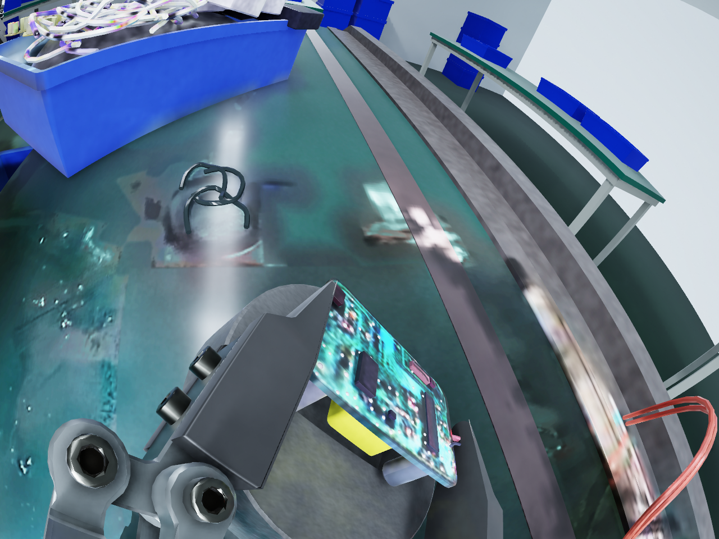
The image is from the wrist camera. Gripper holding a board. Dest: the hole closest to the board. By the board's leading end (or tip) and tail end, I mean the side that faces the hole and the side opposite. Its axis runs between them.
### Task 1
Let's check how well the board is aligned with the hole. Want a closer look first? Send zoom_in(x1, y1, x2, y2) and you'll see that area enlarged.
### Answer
zoom_in(90, 189, 440, 539)
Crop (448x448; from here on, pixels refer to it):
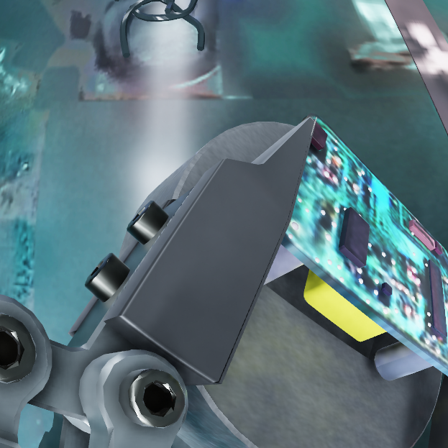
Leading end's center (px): (326, 291)
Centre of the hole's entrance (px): (341, 287)
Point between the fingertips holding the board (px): (402, 216)
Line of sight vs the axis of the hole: 52°
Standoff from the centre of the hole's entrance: 5.0 mm
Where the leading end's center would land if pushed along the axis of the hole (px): (312, 296)

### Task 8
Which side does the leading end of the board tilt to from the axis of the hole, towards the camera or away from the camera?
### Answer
Towards

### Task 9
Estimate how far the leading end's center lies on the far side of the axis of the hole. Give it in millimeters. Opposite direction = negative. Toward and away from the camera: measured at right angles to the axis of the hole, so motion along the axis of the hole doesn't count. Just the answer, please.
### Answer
-12.3

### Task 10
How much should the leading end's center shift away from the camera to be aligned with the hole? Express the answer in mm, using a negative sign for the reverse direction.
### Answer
12.3

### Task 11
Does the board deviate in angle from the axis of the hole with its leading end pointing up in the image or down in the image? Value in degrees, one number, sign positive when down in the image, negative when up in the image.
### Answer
4

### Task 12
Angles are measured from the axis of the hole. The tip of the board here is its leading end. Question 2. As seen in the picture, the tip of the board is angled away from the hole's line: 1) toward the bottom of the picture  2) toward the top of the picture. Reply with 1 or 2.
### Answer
1
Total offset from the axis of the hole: 12.3 mm
